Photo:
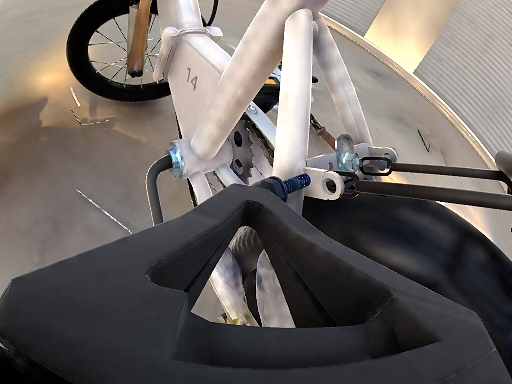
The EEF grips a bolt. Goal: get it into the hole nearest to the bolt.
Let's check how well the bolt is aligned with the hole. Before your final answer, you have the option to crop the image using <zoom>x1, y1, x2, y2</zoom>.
<zoom>240, 130, 340, 230</zoom>
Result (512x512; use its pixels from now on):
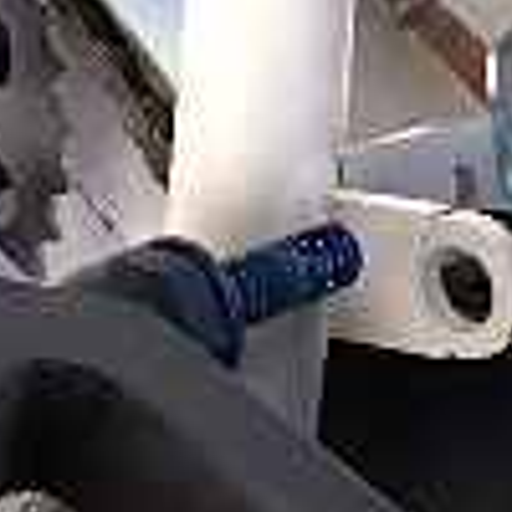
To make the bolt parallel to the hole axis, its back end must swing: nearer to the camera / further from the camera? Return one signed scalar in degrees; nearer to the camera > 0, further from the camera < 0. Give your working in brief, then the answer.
If it were straight, the bolt would be seen about 42° from end-on
It's seen about 43° from end-on
Its back end leans 43 - 42 = 1° further from the camera, so its leading end points nearer to the camera
So: 1
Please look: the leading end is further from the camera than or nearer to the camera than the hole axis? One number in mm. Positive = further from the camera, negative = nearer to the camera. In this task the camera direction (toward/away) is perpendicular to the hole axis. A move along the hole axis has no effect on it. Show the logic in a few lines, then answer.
Leading end at (335, 254), hole at (456, 289)
Gap along the axis ≈ 5.3 mm
Pushed straight in, it lands at (374, 240)
Its miss has a component of 57.0 px further from the camera
Scale that way ≈ 9.13 px/mm
Offset = 57.0 / 9.13 = 6.2 mm
So: 6.2
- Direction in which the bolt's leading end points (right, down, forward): [0.77, -0.28, 0.57]
